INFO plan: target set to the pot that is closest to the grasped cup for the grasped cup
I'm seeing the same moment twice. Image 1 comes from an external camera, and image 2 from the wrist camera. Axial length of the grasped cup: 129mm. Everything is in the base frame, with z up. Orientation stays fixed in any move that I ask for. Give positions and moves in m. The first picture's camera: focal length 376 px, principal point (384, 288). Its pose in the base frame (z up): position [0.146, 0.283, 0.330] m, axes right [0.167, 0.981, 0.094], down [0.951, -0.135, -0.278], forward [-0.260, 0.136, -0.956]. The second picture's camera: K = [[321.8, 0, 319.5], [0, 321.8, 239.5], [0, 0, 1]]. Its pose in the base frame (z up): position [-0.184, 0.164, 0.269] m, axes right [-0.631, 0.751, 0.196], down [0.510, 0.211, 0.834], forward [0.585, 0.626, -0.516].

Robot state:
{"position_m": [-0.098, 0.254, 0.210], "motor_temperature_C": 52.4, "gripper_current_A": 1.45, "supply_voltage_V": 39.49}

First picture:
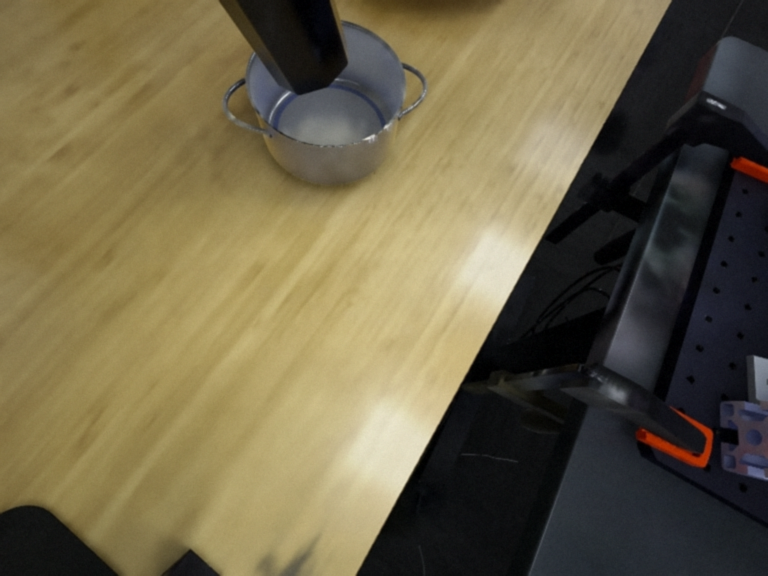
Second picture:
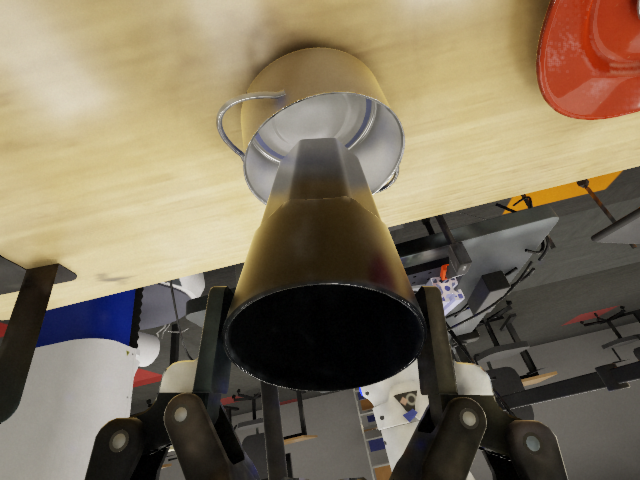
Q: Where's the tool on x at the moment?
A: -0.098

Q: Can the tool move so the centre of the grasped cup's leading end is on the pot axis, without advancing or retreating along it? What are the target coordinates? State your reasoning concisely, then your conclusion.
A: Now at [-0.098, 0.254, 0.210]
Move by [0.001, 0.010, 0.000]
x: -0.098 + 0.001 = -0.097
y: 0.254 + 0.010 = 0.264
z: 0.210 + 0.000 = 0.210
Answer: [-0.097, 0.264, 0.210]
